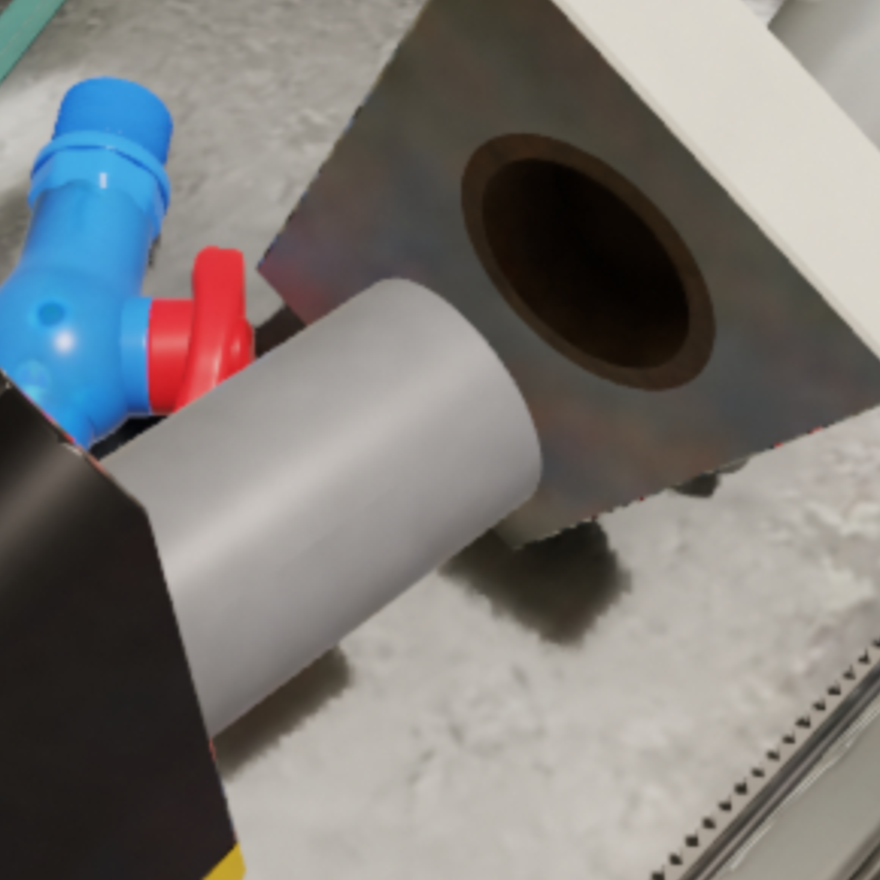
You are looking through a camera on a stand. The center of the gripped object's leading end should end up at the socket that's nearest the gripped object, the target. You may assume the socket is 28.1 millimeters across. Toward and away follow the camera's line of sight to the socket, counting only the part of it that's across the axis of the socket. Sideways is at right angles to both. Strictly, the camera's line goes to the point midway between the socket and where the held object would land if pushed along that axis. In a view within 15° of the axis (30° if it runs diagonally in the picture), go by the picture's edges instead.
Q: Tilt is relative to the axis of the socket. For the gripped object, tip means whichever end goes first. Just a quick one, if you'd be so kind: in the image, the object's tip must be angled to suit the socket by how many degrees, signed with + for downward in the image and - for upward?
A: -8°
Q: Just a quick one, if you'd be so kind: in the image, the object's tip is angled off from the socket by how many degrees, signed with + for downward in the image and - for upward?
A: +8°
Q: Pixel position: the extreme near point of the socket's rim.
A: (637, 213)
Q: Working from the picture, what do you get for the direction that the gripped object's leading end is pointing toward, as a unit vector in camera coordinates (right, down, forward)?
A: [0.77, -0.53, 0.35]
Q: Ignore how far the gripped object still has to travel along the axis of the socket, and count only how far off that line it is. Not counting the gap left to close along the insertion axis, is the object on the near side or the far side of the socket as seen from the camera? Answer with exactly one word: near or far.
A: far
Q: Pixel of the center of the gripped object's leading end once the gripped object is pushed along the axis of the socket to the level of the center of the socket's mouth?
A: (577, 271)
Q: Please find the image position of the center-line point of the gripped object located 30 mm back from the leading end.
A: (218, 553)
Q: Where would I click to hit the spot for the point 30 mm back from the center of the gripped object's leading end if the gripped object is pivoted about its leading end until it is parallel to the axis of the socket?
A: (246, 586)
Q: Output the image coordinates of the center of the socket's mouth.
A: (580, 267)
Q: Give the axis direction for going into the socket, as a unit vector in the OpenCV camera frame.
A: [0.68, -0.63, 0.37]
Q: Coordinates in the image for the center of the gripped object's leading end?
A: (450, 392)
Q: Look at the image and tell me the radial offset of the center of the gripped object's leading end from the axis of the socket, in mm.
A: 1 mm
